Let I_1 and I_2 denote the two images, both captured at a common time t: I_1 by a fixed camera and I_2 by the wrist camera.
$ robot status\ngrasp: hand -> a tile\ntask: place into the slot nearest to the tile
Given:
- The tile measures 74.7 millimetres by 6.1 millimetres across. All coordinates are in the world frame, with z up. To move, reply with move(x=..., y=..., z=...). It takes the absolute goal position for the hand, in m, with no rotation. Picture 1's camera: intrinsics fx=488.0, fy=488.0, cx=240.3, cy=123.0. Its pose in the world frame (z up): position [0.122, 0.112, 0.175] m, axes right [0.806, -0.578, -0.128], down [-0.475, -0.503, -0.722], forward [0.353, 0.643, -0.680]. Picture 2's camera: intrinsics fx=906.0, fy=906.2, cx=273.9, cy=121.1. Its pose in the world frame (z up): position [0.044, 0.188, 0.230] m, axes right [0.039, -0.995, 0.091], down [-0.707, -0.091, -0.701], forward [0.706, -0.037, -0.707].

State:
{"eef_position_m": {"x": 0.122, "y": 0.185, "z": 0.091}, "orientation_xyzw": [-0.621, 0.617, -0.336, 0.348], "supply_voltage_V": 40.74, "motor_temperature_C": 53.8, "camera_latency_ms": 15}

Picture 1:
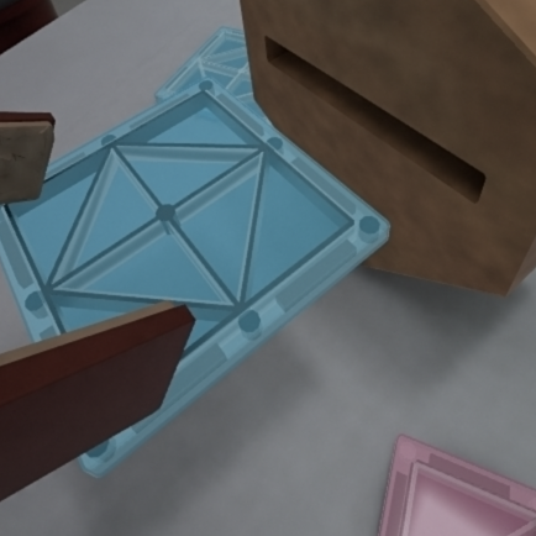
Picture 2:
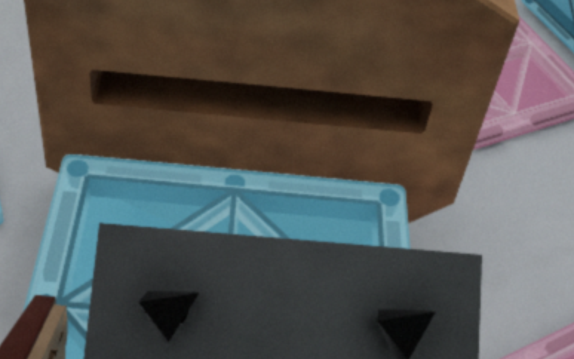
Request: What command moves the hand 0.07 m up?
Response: move(x=0.122, y=0.185, z=0.161)

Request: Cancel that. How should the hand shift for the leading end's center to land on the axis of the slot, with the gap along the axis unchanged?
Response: move(x=0.122, y=0.181, z=0.094)
